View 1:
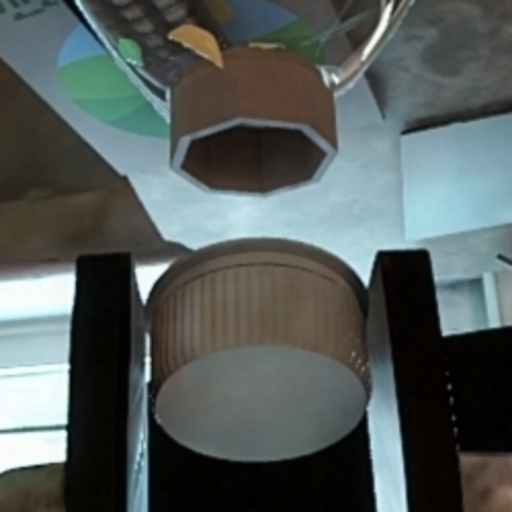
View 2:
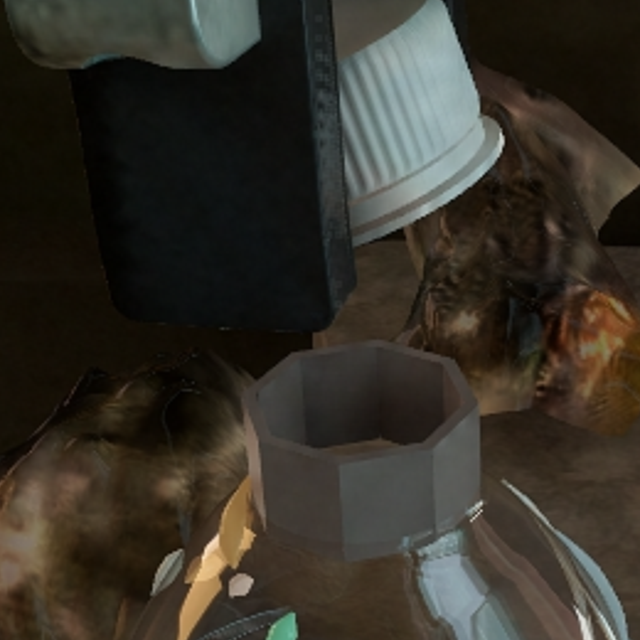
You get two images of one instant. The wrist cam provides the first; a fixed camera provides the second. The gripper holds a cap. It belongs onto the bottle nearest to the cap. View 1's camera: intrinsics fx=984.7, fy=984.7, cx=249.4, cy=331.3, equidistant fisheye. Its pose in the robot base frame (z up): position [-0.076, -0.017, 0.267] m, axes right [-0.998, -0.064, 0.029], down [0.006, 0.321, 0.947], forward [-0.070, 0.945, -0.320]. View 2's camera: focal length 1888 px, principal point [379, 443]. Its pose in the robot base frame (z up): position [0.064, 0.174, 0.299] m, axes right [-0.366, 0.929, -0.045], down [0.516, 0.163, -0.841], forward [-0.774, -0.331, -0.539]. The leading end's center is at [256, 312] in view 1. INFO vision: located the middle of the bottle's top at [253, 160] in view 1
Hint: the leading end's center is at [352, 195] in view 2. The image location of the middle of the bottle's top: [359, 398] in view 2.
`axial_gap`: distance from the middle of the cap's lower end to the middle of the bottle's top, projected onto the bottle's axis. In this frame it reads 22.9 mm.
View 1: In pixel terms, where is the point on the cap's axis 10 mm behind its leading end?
[259, 372]

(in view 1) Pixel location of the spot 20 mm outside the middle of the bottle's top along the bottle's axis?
[257, 290]

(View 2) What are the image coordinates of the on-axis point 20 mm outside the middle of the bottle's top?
[348, 221]

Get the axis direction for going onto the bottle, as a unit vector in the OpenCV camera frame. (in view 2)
[0.05, 0.84, 0.54]

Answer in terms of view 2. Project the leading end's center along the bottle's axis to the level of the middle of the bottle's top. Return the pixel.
[364, 400]

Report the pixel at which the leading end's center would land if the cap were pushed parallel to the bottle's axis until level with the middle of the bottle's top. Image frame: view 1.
[251, 162]

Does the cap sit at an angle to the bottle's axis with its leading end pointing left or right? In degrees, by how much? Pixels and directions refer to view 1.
1° left

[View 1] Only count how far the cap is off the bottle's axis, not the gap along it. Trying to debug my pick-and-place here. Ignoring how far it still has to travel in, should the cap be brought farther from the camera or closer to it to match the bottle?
Closer

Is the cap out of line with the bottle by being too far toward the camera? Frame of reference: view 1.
No

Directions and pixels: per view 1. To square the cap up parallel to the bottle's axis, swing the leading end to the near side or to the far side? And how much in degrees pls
19° to the near side

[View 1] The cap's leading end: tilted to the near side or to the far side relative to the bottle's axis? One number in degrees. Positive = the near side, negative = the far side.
-19
